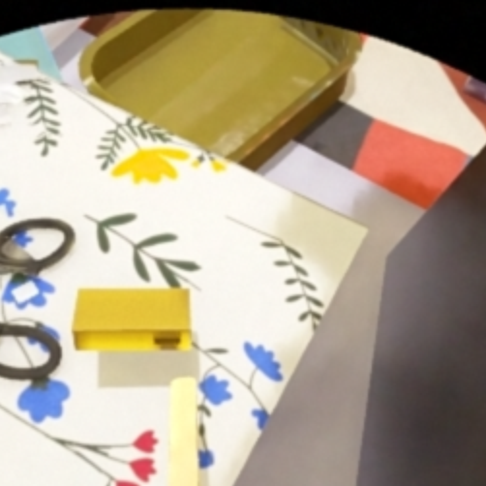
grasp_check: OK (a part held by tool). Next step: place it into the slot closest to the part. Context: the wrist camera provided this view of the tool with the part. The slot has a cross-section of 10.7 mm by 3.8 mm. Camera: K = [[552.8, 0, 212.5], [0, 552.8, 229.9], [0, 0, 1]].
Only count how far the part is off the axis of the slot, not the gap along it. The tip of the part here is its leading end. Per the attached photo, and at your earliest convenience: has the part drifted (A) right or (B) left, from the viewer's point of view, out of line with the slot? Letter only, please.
A

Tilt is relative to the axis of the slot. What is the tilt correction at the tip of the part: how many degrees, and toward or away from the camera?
8° toward the camera

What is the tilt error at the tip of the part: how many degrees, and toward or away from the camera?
8° away from the camera
